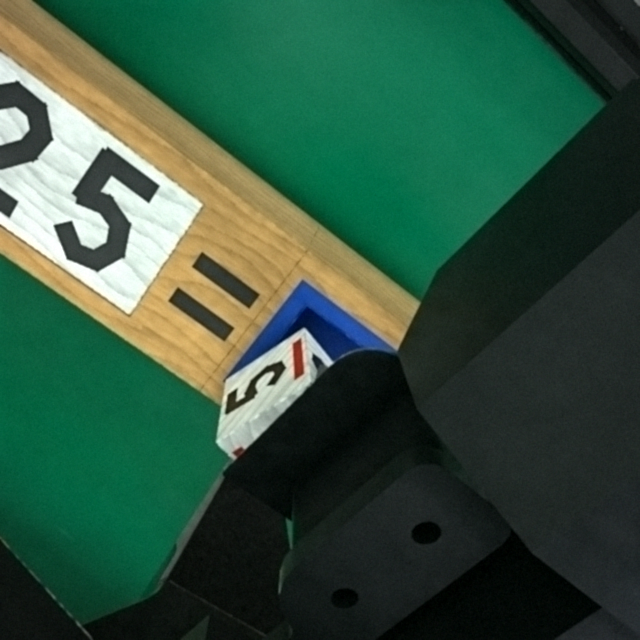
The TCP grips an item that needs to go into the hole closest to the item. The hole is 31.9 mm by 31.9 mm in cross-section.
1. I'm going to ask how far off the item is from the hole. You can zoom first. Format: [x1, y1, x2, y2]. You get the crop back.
[110, 190, 450, 530]
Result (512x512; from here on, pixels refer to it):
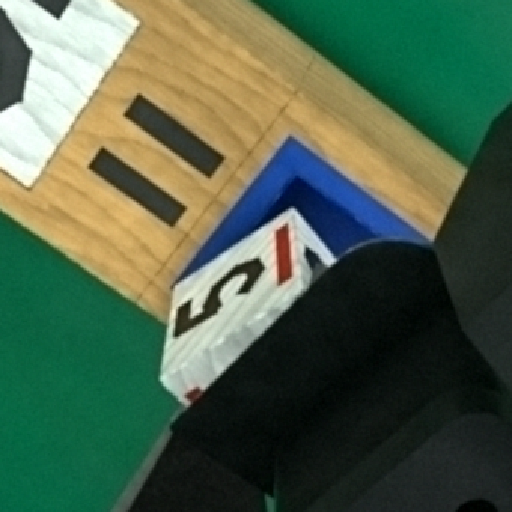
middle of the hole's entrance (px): (311, 275)
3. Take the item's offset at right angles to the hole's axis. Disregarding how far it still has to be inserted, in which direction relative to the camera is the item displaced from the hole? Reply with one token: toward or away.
away
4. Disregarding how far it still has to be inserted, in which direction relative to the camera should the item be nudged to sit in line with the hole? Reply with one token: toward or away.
toward
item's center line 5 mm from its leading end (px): (277, 310)
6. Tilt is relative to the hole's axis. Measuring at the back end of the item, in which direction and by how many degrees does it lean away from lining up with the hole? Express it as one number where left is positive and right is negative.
-10°
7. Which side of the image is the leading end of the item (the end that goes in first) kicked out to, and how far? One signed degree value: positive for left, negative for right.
10°
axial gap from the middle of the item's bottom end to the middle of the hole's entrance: 6 mm
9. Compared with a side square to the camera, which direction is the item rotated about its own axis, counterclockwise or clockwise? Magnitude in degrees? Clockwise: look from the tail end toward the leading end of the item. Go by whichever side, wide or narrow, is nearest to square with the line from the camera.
counterclockwise, 34°
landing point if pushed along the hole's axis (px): (280, 285)
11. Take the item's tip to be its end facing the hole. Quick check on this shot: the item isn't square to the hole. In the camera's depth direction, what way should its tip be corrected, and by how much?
Away from the camera, 4°
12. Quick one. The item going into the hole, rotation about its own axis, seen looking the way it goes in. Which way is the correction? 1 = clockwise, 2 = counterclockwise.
2
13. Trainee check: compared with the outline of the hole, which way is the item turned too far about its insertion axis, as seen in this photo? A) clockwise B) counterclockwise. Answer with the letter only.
A
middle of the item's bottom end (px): (276, 297)
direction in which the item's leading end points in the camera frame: [-0.07, -0.44, 0.90]
